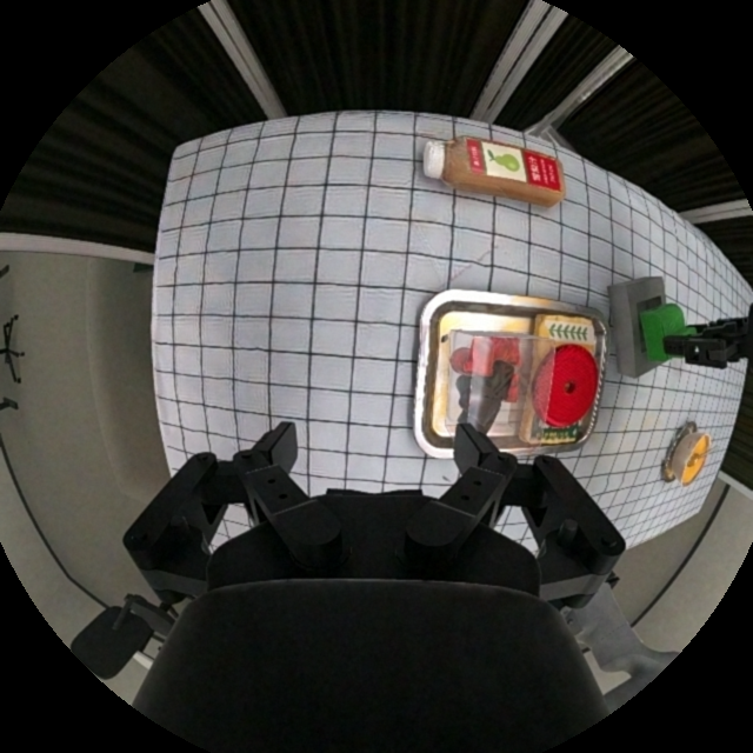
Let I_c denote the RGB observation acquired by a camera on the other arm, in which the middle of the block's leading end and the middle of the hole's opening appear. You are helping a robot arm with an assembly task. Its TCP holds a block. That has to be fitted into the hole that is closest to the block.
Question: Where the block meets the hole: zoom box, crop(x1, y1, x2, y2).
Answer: crop(600, 270, 720, 390)
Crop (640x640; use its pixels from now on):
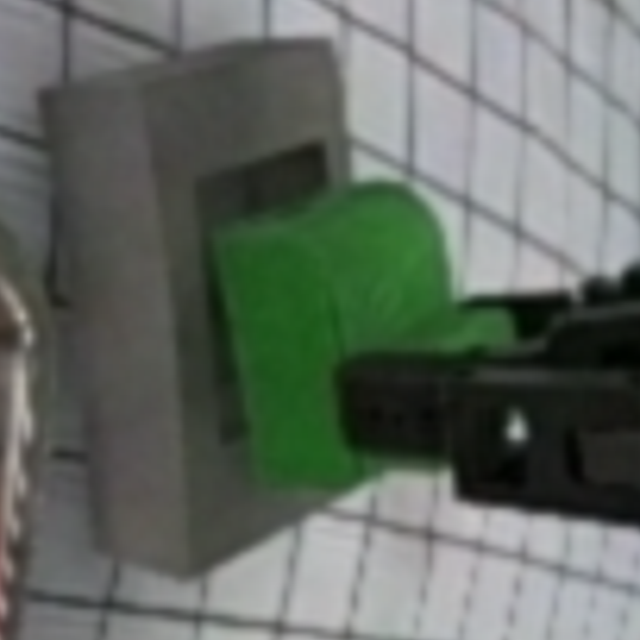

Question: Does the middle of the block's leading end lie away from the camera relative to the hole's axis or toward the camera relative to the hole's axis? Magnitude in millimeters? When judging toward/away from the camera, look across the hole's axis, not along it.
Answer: Can't tell exactly from this view: somewhere between 8.0 mm toward and 6.0 mm away. I'd look again from closer, or from another side.

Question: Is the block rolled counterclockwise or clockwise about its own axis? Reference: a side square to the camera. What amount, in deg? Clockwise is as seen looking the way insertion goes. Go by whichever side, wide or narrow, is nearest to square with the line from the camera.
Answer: 11.0 degrees counterclockwise

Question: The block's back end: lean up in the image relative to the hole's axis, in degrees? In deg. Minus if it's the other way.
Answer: +8.3

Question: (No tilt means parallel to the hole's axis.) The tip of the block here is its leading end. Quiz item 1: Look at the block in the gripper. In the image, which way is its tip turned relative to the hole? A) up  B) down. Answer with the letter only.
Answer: B
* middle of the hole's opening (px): (277, 288)
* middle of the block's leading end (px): (297, 332)
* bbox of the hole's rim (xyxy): [191, 137, 347, 448]
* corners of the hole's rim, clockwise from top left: (191, 180), (324, 137), (347, 384), (218, 448)
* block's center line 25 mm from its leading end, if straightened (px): (369, 343)
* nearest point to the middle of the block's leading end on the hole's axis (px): (295, 290)
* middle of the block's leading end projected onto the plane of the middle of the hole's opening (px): (279, 329)
